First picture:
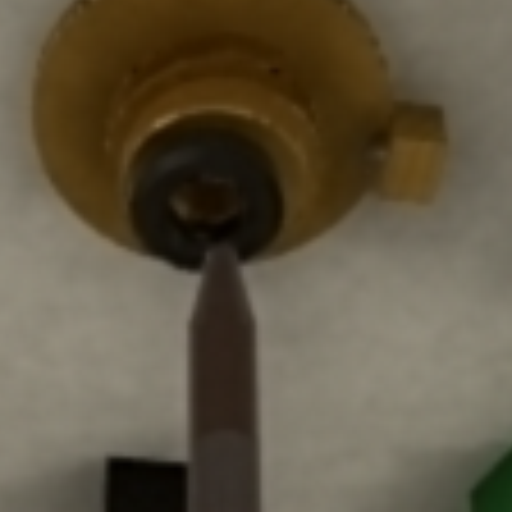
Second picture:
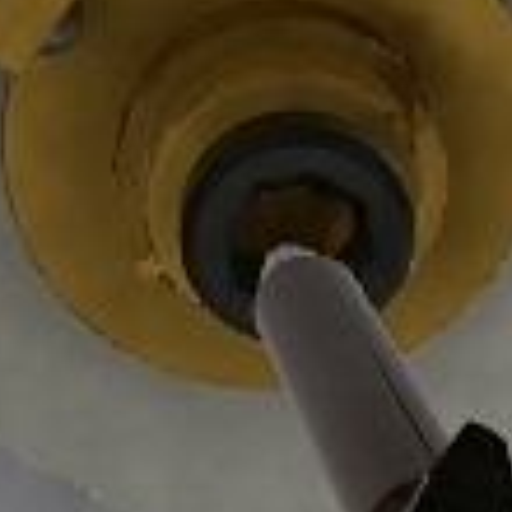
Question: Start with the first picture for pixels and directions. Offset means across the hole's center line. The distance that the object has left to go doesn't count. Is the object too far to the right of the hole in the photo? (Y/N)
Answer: Y
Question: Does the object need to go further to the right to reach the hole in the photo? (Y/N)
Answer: N
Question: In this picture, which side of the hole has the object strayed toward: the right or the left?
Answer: It has strayed toward the right.
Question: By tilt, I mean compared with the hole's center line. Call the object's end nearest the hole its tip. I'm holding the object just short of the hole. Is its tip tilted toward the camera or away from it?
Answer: Toward the camera.
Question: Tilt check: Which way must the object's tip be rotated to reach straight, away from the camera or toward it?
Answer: The tip must be rotated 8.6° away from the camera.
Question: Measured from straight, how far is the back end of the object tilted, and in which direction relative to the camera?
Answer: 8.6°, away from the camera
